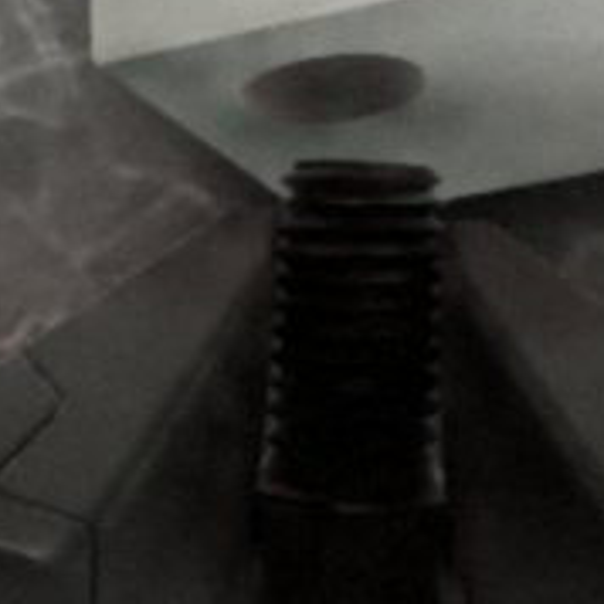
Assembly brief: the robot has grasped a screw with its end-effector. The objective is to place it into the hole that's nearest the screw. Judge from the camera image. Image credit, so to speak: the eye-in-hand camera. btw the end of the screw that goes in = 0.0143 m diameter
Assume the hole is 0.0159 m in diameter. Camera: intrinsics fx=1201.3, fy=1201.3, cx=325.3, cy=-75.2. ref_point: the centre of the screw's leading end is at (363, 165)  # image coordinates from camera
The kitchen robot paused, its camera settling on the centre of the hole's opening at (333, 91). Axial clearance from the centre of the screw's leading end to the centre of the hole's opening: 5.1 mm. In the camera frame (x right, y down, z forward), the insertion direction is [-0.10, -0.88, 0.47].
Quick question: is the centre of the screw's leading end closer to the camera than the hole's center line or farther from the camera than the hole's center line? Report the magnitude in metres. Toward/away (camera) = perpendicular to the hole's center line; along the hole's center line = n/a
0.0049 m farther
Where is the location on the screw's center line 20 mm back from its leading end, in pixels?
(351, 417)
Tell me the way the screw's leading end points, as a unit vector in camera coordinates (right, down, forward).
[0.05, -0.97, 0.26]
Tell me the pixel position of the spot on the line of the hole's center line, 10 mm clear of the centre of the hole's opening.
(346, 209)
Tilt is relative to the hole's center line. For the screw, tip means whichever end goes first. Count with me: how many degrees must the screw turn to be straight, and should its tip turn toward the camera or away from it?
13 degrees, away from the camera.
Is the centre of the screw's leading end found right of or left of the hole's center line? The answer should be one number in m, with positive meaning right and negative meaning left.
0.0017
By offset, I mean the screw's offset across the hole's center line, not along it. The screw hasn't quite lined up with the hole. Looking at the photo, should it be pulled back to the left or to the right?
It should be pulled back to the left.
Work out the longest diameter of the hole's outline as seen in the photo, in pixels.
190
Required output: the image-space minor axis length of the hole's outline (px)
67
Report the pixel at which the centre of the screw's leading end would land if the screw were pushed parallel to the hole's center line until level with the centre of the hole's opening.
(356, 108)
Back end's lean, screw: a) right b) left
b
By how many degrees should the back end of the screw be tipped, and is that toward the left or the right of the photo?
10°, toward the right.
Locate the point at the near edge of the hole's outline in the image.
(328, 55)
